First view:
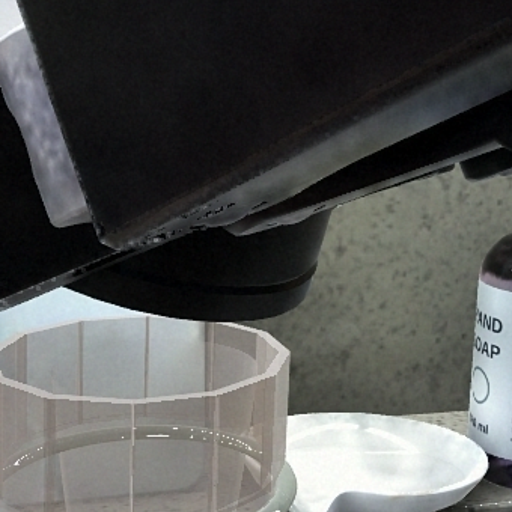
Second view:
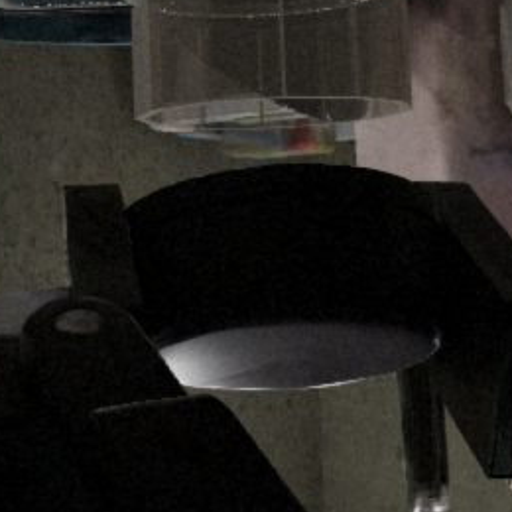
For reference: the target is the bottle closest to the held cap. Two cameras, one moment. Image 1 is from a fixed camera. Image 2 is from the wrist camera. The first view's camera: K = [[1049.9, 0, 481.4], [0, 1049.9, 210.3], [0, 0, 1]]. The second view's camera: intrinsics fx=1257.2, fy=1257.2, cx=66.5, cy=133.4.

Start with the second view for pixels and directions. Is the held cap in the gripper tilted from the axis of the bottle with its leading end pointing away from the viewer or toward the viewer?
Away
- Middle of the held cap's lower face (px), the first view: (145, 238)
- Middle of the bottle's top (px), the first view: (141, 353)
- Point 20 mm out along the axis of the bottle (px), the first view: (145, 191)
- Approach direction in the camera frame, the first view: [-0.07, 0.98, 0.16]
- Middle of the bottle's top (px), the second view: (272, 114)
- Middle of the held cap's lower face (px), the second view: (272, 223)
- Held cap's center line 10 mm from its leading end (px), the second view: (279, 298)
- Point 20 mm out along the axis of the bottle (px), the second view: (278, 269)
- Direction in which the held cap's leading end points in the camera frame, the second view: [-0.02, -0.91, 0.41]
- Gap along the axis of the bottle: 14.1 mm
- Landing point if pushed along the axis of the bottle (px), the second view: (267, 114)
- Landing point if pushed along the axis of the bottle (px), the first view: (143, 351)
